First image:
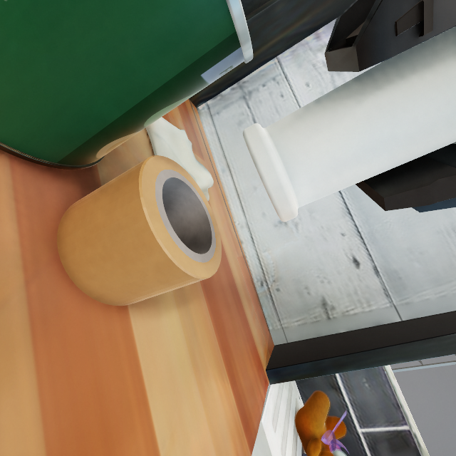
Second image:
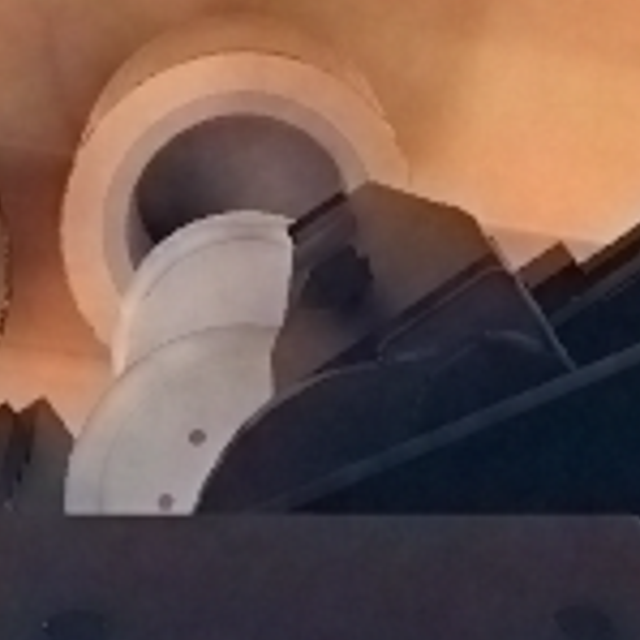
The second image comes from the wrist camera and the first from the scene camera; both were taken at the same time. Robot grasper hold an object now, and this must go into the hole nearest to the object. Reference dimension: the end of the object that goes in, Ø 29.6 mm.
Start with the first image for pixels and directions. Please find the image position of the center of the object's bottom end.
(262, 178)
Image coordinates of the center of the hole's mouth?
(190, 215)
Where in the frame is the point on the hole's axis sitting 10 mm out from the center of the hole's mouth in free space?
(213, 204)
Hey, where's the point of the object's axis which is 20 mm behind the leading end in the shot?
(329, 146)
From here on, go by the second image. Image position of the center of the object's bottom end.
(242, 334)
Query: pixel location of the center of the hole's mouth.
(240, 224)
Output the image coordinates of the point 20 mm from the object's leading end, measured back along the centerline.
(240, 386)
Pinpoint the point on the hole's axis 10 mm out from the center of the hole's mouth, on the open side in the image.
(241, 244)
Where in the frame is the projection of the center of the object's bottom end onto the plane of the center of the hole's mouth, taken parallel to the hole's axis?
(239, 265)
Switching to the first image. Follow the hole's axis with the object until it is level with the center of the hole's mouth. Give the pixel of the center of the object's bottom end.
(183, 215)
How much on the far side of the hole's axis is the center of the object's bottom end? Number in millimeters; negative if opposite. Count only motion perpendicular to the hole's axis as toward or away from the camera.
-5.4
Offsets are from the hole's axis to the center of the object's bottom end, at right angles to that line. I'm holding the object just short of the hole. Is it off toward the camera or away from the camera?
It's off toward the camera.
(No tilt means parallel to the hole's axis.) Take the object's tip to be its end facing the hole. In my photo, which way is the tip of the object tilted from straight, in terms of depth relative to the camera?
Toward the camera
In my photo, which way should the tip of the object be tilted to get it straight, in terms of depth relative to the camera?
Away from the camera
